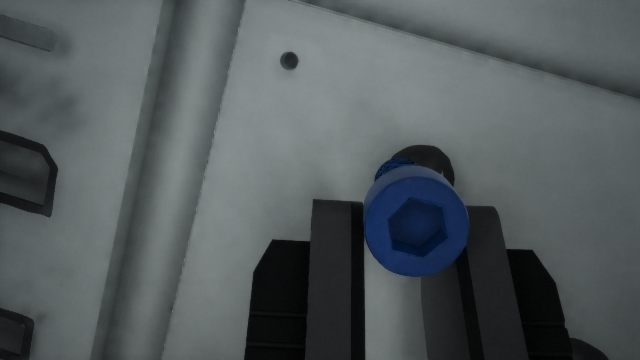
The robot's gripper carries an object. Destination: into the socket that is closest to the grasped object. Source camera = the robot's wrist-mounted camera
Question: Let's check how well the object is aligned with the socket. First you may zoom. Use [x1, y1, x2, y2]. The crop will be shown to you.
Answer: [320, 80, 480, 240]
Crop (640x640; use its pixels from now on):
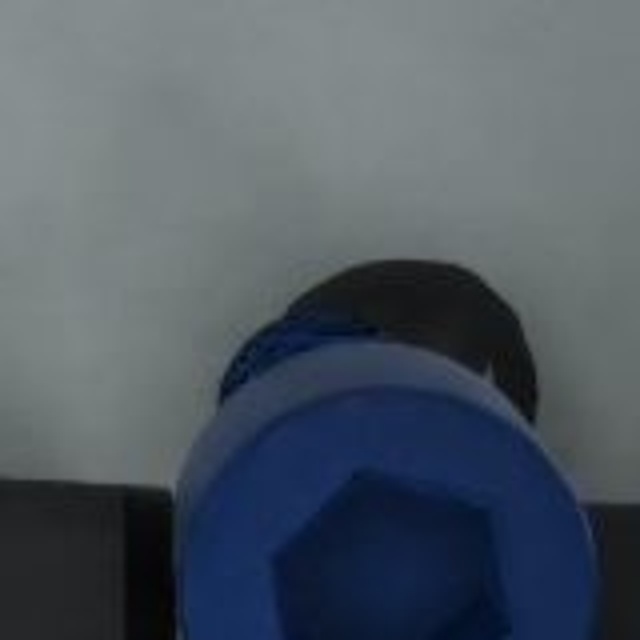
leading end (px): (317, 408)
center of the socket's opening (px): (398, 395)
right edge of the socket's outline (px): (496, 398)
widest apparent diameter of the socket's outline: 195 px
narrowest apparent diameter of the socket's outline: 184 px
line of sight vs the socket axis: 13°
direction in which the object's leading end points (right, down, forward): [0.05, -0.19, 0.98]
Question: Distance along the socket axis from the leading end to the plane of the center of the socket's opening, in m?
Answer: Unclear from nearly end-on: roughly 0.008 to 0.022 m. A look from the side would help.
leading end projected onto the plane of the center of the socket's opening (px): (328, 330)
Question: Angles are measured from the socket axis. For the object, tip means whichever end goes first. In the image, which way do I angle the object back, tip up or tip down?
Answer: Tip up
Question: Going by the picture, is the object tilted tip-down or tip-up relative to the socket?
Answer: tip-down
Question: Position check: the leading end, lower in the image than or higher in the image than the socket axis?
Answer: higher
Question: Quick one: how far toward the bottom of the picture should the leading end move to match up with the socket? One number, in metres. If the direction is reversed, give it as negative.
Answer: 0.003
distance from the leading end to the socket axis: 0.004 m
